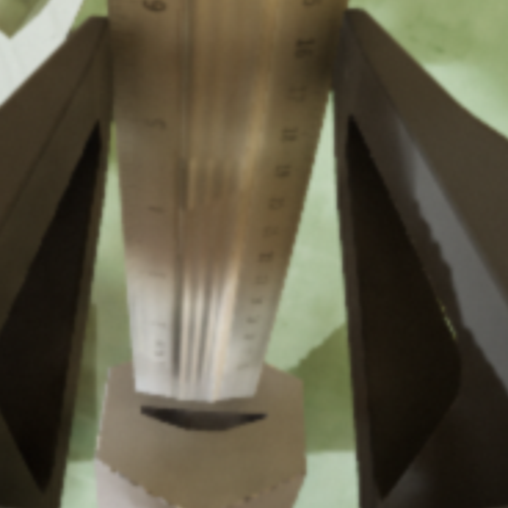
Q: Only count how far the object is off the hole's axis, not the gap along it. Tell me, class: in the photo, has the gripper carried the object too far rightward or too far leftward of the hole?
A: It has carried it too far leftward.

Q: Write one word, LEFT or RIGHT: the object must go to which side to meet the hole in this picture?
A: RIGHT

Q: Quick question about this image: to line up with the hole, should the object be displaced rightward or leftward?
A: It should be displaced rightward.

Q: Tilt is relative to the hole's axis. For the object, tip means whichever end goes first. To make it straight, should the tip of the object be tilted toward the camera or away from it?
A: The tip should be tilted 12° toward the camera.

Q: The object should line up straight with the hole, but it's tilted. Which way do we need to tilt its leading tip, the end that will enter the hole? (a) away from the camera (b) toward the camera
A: b
